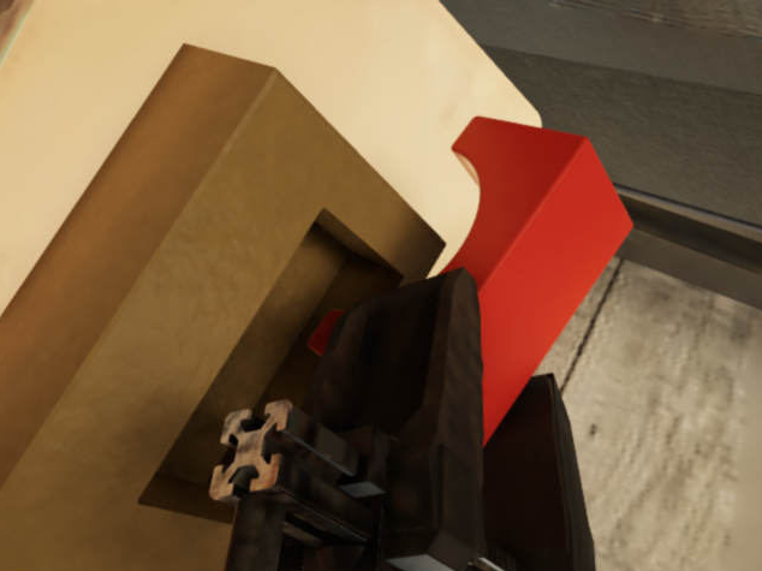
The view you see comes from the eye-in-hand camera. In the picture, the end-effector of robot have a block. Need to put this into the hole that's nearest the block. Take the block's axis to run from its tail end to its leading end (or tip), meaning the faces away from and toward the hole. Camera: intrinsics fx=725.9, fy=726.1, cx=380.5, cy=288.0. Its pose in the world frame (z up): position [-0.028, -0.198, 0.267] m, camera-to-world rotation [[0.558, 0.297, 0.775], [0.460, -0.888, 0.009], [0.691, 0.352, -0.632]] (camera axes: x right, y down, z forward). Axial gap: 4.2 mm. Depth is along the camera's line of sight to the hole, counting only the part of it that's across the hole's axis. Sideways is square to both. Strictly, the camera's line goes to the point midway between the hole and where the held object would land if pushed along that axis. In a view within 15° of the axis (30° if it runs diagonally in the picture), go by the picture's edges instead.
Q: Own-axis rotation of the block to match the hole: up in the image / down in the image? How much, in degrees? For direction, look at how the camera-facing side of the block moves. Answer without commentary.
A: down, 5°
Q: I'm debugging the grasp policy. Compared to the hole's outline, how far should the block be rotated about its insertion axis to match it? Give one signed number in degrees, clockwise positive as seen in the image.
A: -5°
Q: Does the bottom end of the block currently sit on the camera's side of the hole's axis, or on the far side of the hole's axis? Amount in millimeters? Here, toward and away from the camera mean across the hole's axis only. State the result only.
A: far side, 17 mm
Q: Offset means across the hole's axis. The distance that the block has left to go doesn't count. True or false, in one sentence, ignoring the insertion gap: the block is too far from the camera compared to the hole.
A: True, it is too far from the camera.
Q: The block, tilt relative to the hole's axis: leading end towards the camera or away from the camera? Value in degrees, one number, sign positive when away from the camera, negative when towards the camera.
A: 7
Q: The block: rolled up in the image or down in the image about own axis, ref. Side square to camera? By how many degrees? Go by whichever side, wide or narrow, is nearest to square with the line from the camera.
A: up, 17°
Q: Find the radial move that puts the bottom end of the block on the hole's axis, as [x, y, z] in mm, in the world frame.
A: [-18.5, -35.0, 0.0]
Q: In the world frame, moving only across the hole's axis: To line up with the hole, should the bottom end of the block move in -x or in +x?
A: -x
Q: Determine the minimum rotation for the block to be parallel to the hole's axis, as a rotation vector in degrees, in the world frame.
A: [0, 7, 0]
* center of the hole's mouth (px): (284, 377)
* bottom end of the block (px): (425, 261)
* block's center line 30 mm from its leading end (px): (528, 307)
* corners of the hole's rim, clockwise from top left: (323, 206), (404, 276), (250, 528), (135, 503)
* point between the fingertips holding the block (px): (459, 341)
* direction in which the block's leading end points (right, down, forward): [-0.61, -0.32, 0.72]
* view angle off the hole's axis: 48°
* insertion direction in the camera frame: [-0.69, -0.35, 0.63]
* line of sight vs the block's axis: 46°
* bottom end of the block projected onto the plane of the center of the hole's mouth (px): (411, 255)
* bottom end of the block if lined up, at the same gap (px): (297, 386)
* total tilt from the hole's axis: 7°
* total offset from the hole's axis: 40 mm
